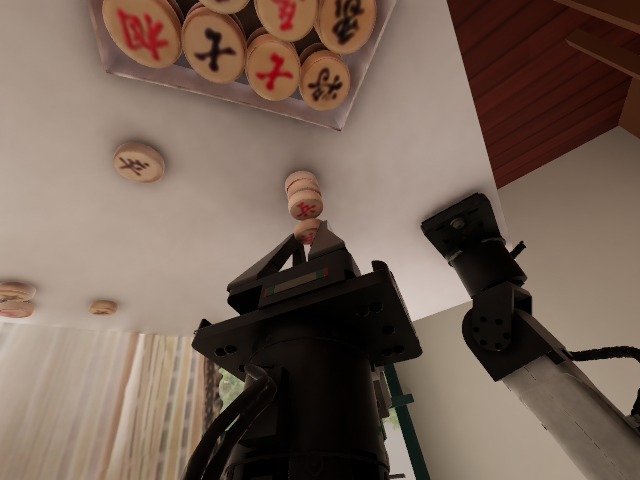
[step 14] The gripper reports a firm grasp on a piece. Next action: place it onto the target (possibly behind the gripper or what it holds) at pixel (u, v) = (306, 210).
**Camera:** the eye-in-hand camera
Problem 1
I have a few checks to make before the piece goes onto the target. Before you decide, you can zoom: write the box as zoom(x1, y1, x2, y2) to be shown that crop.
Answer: zoom(250, 200, 350, 300)
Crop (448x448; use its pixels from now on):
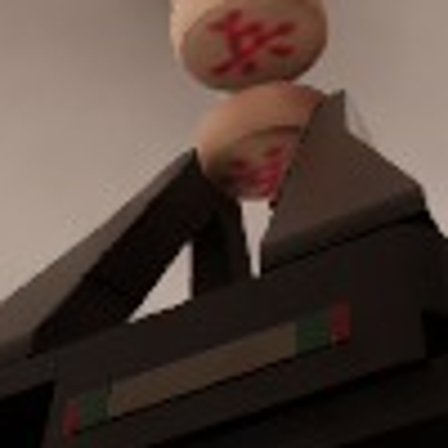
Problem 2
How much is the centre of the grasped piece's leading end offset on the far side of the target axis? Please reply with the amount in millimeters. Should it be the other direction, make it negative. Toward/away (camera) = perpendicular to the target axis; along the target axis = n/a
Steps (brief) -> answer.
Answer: Leading end at [267, 120], target at [254, 48]
Gap along the axis ≈ 2.3 mm
Pushed straight on, it lands at [265, 110]
Its miss has a component of 62.5 px further from the camera
Scale that way ≈ 3.65 px/mm
Offset = 62.5 / 3.65 = 17.1 mm
Answer: +17.1
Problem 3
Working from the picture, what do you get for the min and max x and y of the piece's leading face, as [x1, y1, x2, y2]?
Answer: [196, 77, 337, 159]
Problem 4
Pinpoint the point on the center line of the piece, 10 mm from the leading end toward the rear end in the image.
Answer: [276, 167]
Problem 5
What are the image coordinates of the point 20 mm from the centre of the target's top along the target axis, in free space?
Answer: [274, 141]
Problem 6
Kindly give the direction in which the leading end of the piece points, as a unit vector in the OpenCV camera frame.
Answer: [-0.19, -0.85, 0.49]
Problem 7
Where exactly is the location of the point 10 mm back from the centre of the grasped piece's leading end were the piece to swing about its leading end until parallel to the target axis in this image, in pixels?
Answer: [276, 164]
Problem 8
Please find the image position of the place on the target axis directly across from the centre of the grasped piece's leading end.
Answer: [256, 59]
